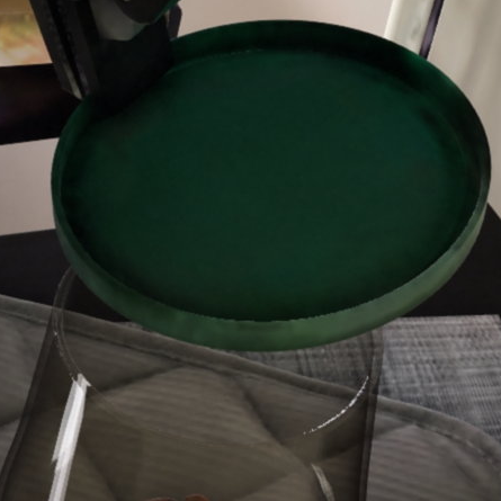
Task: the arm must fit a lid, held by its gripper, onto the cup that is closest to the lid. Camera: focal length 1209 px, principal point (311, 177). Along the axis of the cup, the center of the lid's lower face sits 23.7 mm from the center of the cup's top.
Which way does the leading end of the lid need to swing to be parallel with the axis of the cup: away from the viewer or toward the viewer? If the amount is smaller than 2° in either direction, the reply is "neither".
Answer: toward
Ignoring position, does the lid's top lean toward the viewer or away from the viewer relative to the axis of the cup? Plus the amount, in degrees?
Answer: 9° toward
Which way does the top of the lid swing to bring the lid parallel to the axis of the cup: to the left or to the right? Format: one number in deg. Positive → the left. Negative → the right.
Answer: -9
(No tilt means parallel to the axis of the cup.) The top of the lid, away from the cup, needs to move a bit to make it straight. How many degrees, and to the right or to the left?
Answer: 9° to the right
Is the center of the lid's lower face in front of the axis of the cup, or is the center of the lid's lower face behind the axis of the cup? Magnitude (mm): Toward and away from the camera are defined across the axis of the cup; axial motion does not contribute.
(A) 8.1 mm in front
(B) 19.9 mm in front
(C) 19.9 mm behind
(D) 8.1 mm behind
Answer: C
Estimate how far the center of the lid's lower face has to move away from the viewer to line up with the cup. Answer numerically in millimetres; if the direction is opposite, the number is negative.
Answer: -19.9
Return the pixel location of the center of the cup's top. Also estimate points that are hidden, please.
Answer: (221, 318)
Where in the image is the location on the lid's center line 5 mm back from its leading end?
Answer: (271, 161)
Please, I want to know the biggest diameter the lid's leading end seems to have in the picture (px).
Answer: 435
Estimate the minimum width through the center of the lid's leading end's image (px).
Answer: 308
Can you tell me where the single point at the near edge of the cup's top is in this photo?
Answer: (193, 448)
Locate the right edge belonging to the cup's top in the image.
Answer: (385, 351)
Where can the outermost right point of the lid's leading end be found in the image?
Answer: (491, 197)
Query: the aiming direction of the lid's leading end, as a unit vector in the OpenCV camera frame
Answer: [-0.01, 0.71, 0.71]
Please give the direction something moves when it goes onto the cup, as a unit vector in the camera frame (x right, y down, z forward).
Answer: [-0.19, 0.78, 0.60]
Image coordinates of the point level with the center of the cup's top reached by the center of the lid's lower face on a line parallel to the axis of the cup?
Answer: (254, 261)
